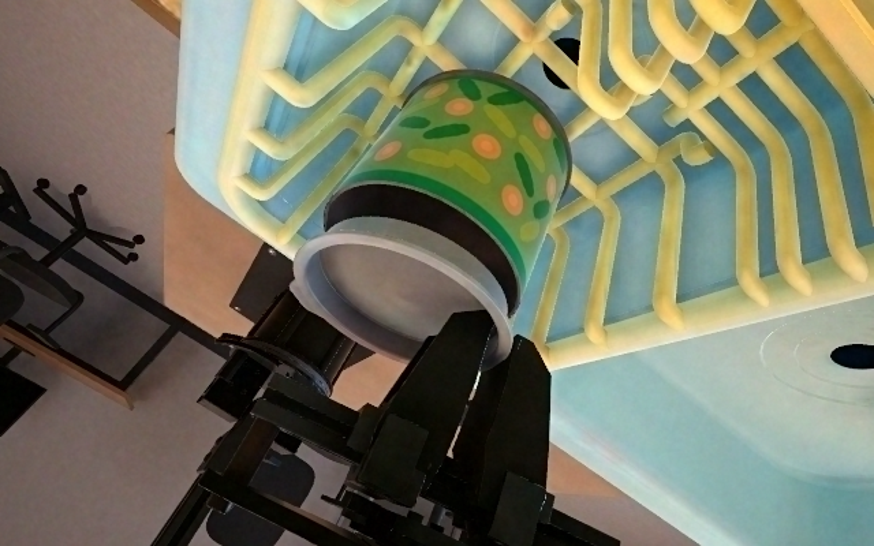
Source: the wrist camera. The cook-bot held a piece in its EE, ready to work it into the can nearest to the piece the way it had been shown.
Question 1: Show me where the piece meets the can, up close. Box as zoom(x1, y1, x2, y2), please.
zoom(220, 100, 620, 500)
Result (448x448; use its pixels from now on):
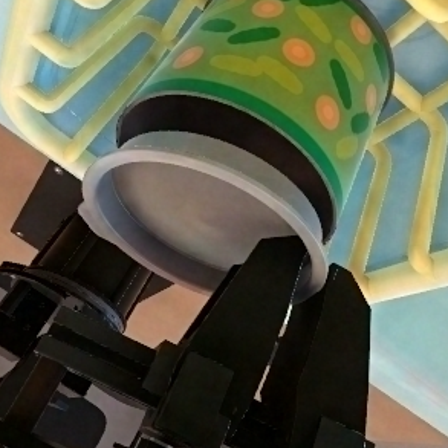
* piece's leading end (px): (214, 210)
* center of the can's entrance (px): (221, 186)
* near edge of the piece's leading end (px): (249, 150)
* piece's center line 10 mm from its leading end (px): (200, 240)
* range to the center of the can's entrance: 13.5 cm
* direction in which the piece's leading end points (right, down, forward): [0.33, -0.76, 0.56]
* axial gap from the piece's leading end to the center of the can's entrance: 5.3 mm
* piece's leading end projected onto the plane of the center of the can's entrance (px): (222, 195)

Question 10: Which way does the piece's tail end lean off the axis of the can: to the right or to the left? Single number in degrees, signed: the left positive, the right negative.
-4

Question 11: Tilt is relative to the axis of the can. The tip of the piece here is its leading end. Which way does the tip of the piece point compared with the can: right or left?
Left

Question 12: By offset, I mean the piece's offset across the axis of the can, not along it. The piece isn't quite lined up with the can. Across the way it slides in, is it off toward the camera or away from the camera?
away

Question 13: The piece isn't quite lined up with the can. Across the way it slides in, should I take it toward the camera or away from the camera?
toward
